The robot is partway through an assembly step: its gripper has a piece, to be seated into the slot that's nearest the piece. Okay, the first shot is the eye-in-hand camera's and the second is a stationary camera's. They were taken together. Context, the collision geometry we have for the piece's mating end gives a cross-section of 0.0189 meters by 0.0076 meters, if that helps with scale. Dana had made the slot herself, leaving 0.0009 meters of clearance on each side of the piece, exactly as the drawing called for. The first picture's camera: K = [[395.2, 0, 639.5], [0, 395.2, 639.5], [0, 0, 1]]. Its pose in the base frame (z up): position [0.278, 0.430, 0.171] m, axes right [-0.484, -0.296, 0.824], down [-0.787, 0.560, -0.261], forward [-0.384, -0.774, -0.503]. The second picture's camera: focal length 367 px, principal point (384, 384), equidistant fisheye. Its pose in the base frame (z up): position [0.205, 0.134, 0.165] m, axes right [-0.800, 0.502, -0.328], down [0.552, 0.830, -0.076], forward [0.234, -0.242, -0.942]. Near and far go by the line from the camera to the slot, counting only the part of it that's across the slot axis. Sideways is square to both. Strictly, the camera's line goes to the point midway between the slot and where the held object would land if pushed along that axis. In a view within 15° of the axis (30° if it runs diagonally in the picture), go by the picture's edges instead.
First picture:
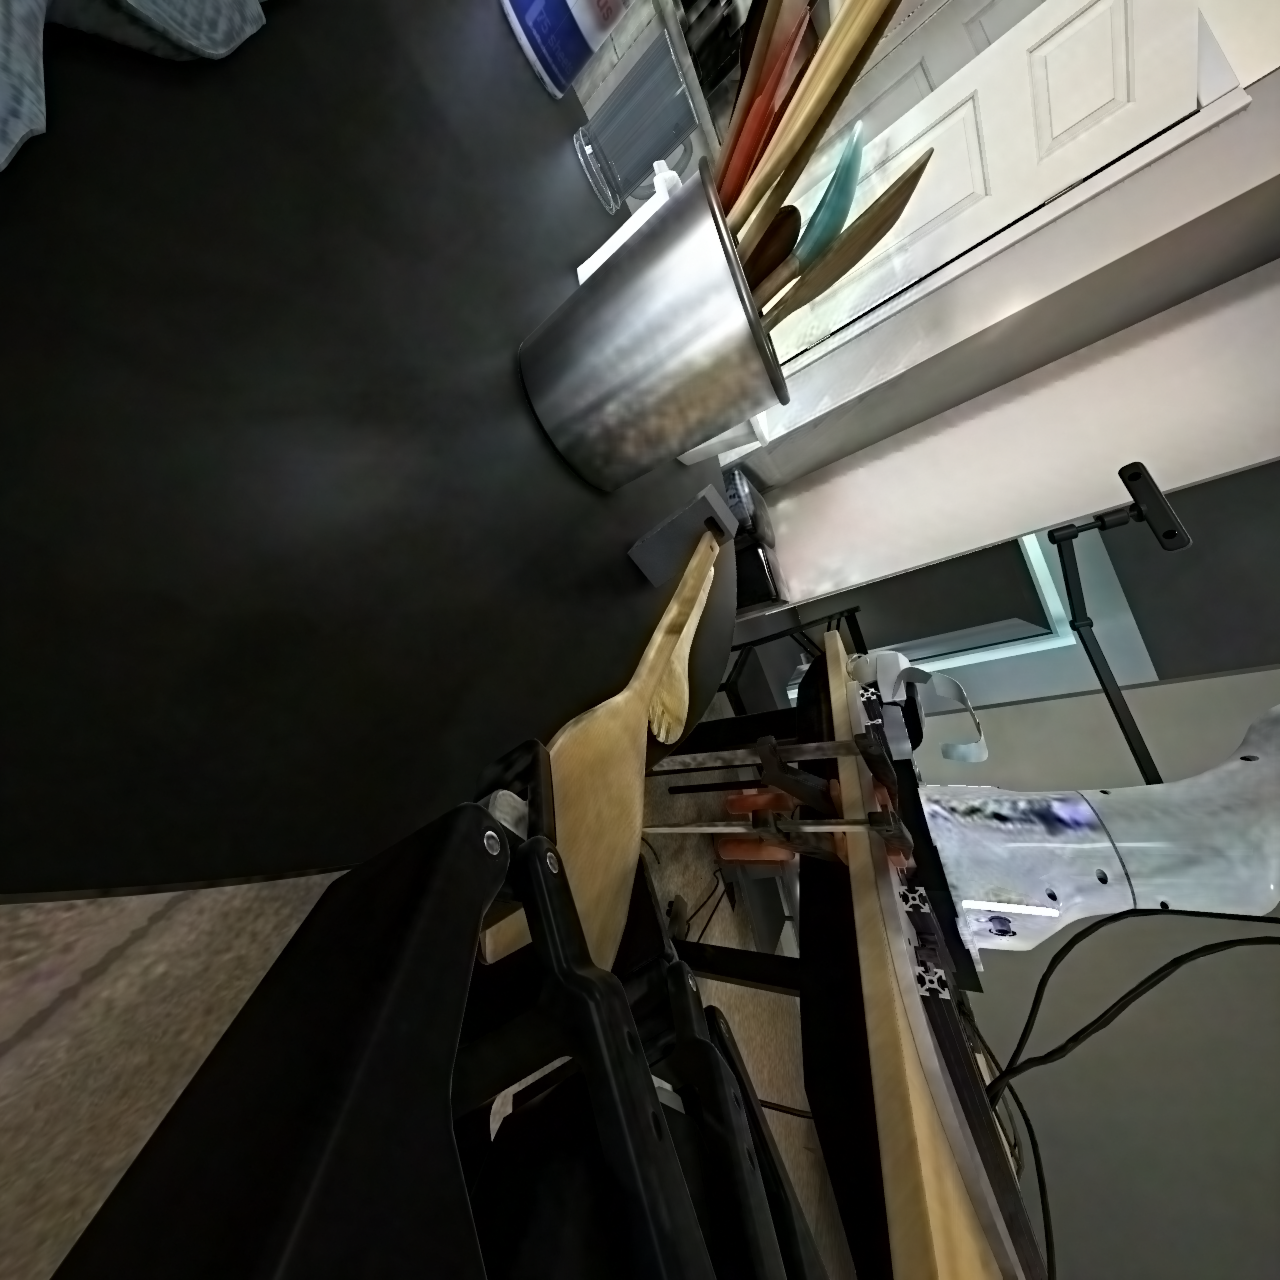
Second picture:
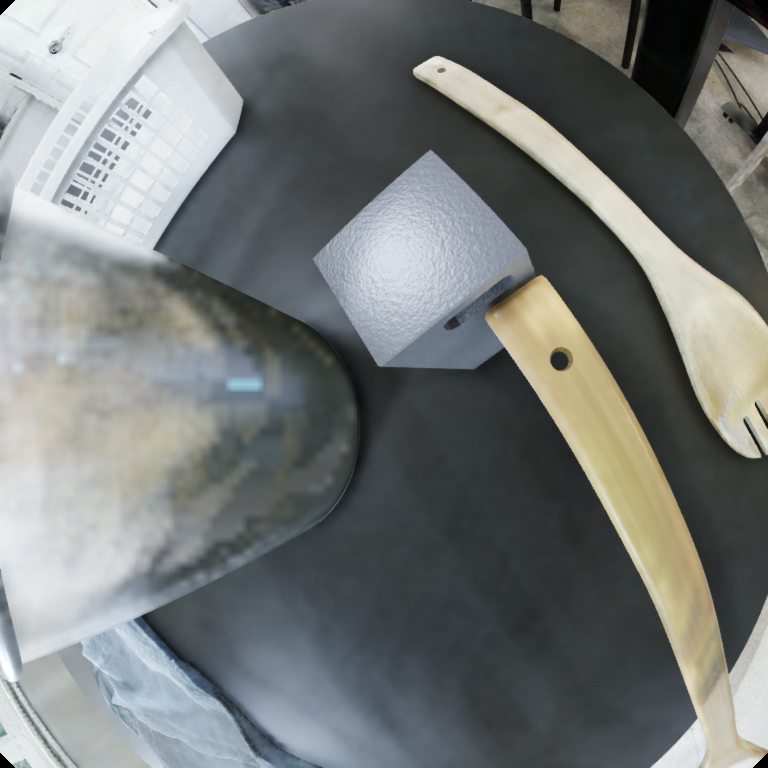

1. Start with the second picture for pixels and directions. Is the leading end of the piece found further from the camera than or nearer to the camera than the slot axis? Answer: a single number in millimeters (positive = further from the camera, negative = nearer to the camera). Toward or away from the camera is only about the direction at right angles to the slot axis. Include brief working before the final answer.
The second picture: leading end at (512, 294), slot at (479, 303)
The first picture: leading end at (711, 541), slot at (714, 528)
Let g be the gap along the axis, d the offset away from the second picture's camera, and s the offset to the right in the second picture
s ≈ 7.8 mm
In the second picture it looks 2.9 mm out along the axis: 0.96 g + 0.28 d - 0.01 s = 2.9
In the first picture it looks 10.0 mm out along the axis: 0.35 g + 0.78 d + 0.52 s = 10.0
Solving: g = 1.0 mm, d = 7.2 mm
Answer: 7.2
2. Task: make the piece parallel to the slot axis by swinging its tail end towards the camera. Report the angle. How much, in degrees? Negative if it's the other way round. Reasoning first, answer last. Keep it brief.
If it were straight, the piece would be seen about 76° from end-on
It's seen about 76° from end-on
Its tail end leans 76 - 76 = 0°
Answer: 0
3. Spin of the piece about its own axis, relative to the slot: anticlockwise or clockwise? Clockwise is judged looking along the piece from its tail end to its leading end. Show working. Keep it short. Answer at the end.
Across its leading end, its midline runs from (482, 315) to (541, 274)
Matched to the slot, that would run from (483, 316) to (541, 272)
So it's rolled about 9° clockwise
Answer: Clockwise
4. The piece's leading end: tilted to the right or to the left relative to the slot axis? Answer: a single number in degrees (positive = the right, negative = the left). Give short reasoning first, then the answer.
Leading end at (512, 294)
50 mm back along its center line: (621, 464)
If it were straight, that would be at (622, 464)
The difference has a component of 0.8 px to the left
At about 4.05 px/mm, that's 0.8 / 4.05 = 0.2 mm
Its tail end leans asin(0.2 / 50) = 0° that way
Answer: 0
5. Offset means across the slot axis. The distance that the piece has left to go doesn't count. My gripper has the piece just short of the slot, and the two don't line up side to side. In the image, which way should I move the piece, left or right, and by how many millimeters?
Left, 7.8 mm
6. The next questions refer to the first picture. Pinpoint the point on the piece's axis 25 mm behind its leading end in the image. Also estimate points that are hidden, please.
(706, 552)
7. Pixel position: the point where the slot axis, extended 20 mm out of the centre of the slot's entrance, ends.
(710, 537)
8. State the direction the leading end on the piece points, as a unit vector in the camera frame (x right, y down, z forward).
[0.30, -0.56, 0.77]
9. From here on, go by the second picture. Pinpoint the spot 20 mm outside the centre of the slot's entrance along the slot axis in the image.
(529, 374)
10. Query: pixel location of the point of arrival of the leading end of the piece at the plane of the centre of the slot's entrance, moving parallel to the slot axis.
(509, 291)
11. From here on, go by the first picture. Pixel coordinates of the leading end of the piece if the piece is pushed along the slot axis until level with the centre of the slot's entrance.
(712, 540)
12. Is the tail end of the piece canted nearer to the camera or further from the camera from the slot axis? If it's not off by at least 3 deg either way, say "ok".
ok
